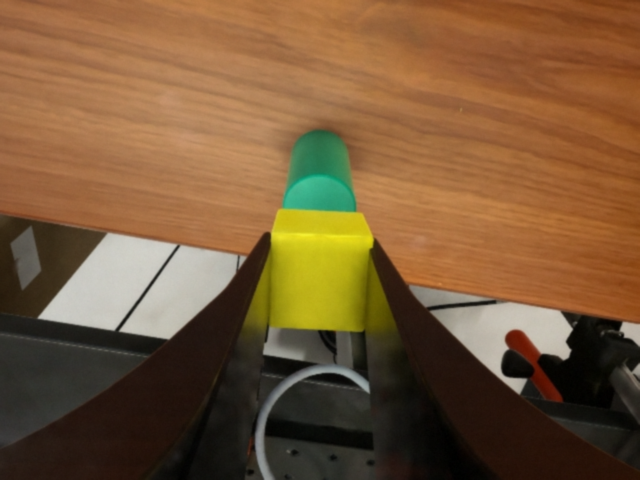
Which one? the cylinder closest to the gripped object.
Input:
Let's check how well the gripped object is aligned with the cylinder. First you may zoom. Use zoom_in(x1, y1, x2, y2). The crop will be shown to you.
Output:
zoom_in(230, 120, 440, 330)
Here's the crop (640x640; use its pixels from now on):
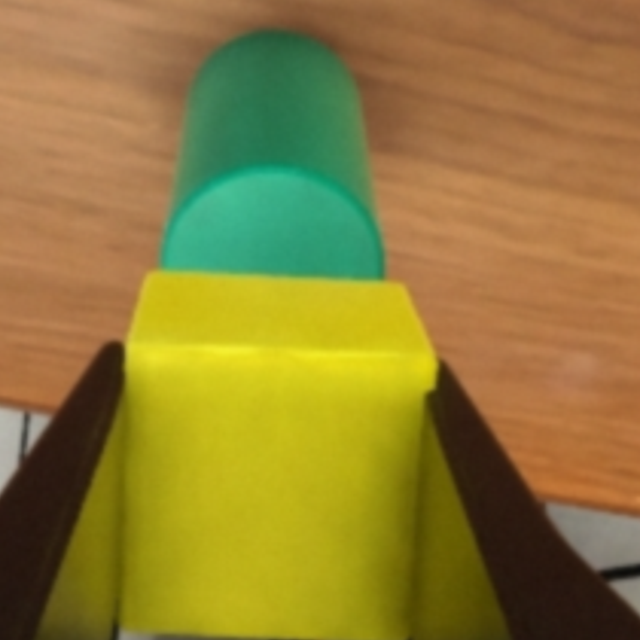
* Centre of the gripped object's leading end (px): [268, 402]
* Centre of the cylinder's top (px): [272, 272]
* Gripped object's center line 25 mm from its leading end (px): [268, 487]
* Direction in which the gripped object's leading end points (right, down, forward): [0.00, -0.30, 0.95]
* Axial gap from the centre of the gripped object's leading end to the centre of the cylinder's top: 0.0287 m
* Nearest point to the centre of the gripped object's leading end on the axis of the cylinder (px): [270, 384]
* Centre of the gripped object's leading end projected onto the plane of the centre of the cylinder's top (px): [270, 288]
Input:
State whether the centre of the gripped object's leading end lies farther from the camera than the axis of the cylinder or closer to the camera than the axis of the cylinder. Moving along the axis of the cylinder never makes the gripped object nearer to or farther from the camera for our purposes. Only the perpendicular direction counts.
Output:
Farther
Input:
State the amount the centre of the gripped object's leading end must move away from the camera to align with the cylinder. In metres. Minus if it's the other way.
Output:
-0.0024
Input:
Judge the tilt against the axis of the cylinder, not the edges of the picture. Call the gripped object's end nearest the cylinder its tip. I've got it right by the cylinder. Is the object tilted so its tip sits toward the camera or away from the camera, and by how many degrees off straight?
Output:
Tip away from the camera, 12°
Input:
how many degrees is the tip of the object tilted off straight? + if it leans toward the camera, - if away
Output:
-12°
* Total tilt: 12 deg
